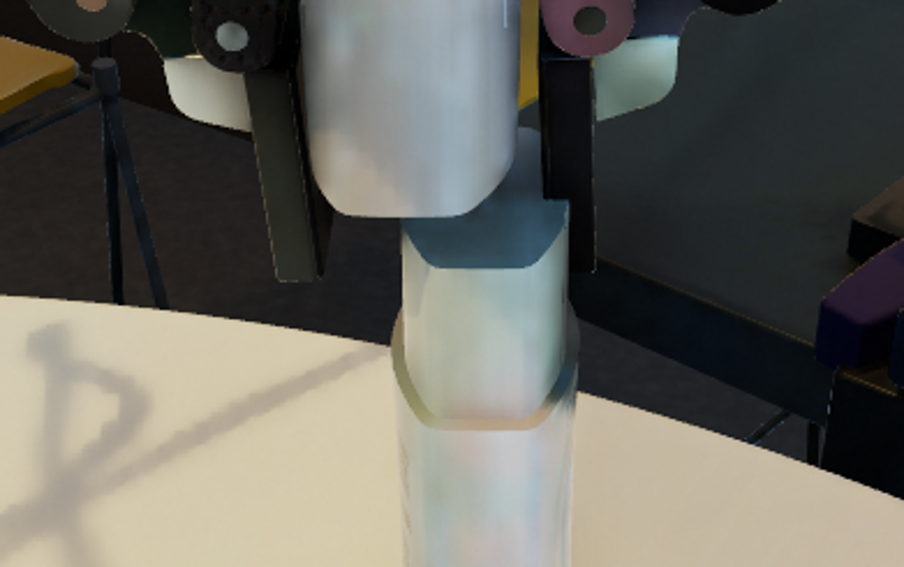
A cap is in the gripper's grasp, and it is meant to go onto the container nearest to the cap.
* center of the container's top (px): (484, 192)
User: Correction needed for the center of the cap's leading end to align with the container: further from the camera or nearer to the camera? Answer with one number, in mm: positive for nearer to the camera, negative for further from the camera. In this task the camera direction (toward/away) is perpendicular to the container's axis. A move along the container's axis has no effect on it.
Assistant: +1
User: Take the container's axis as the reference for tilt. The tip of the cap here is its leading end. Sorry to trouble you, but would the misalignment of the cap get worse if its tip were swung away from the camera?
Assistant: No
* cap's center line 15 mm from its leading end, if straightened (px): (410, 49)
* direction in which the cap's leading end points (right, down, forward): [0.02, 0.83, 0.56]
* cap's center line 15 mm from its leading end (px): (411, 44)
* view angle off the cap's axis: 66 degrees
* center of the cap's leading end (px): (414, 146)
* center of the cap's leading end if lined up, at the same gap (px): (483, 146)
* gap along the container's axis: 8 mm
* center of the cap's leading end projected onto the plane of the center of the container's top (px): (415, 192)
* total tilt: 6 degrees
